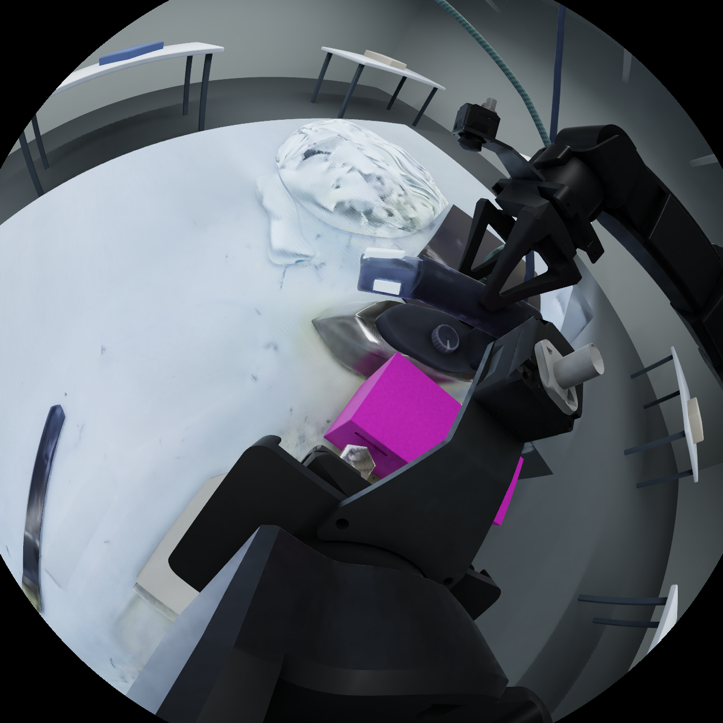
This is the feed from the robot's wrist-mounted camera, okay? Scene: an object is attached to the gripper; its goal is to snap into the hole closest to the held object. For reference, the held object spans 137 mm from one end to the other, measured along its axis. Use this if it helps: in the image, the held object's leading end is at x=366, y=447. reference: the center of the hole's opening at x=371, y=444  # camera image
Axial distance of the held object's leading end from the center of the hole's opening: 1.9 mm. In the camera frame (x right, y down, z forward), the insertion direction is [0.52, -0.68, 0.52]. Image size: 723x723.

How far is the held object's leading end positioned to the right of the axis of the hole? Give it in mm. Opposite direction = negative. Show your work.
Leading end at x=366, y=447, hole at x=371, y=444
Gap along the axis ≈ 1.9 mm
Pushed straight in, it lands at x=367, y=444
Its miss has a component of 2.8 px left
Scale that way ≈ 1.48 px/mm
Offset = 2.8 / 1.48 = 1.9 mm
Answer: -1.9

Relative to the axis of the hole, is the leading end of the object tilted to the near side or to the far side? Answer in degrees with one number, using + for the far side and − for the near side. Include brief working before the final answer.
If it were straight, the object would be seen about 73° from end-on
It's seen about 69° from end-on
Its rear end leans 73 - 69 = 4° to the near side, so its leading end points to the far side
Answer: 4

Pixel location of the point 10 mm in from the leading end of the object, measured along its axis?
x=358, y=458

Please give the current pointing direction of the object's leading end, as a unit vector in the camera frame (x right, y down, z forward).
[0.50, -0.65, 0.57]

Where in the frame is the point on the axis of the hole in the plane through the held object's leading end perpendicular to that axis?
x=370, y=446
